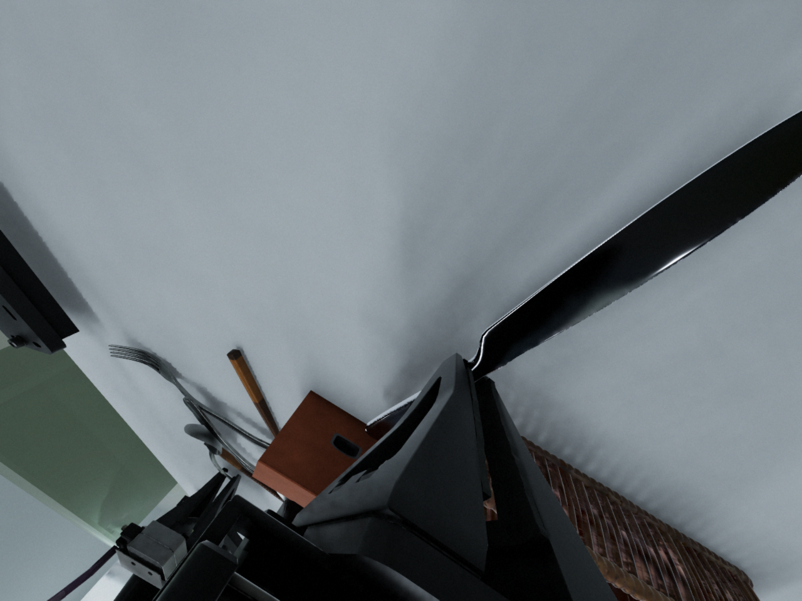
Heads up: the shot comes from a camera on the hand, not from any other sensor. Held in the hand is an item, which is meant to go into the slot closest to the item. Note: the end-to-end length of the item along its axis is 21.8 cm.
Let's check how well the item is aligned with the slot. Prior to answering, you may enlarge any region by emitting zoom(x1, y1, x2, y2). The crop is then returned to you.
zoom(310, 370, 420, 480)
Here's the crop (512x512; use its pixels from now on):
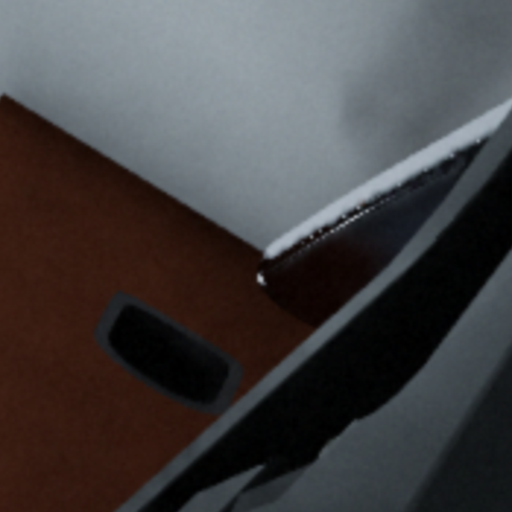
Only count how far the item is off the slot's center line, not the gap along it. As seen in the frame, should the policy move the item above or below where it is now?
Above
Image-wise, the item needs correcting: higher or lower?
Higher
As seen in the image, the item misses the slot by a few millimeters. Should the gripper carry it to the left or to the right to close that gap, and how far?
To the left, 8.7 mm
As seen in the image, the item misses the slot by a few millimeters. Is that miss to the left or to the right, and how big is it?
To the right, 8.7 mm
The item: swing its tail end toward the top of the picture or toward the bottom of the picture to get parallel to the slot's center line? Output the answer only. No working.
up
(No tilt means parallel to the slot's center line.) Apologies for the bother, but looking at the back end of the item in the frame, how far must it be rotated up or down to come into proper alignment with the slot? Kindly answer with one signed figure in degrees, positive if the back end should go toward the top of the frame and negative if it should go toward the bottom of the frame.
+5°
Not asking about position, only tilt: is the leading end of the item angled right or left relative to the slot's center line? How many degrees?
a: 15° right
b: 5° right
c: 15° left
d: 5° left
d
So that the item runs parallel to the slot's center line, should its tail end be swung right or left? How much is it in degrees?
left, 5°
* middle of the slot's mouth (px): (167, 356)
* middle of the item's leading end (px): (288, 303)
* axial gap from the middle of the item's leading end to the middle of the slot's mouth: 30.1 mm
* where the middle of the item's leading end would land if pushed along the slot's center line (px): (218, 378)
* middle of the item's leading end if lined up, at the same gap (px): (233, 278)
